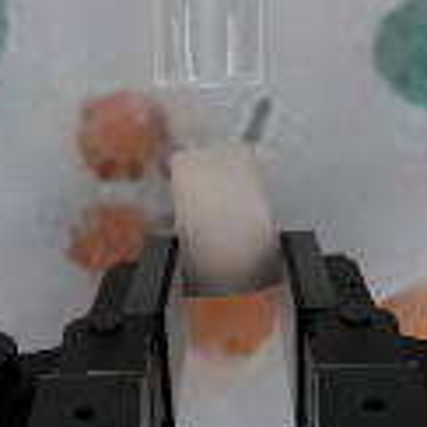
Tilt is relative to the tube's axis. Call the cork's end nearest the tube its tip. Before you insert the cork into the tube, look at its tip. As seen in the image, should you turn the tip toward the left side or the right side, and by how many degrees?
The right side, 8 degrees
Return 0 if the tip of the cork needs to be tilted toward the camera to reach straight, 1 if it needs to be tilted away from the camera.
0
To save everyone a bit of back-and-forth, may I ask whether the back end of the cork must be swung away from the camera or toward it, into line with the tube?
Away
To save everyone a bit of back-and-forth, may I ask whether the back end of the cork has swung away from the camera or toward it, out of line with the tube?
Toward
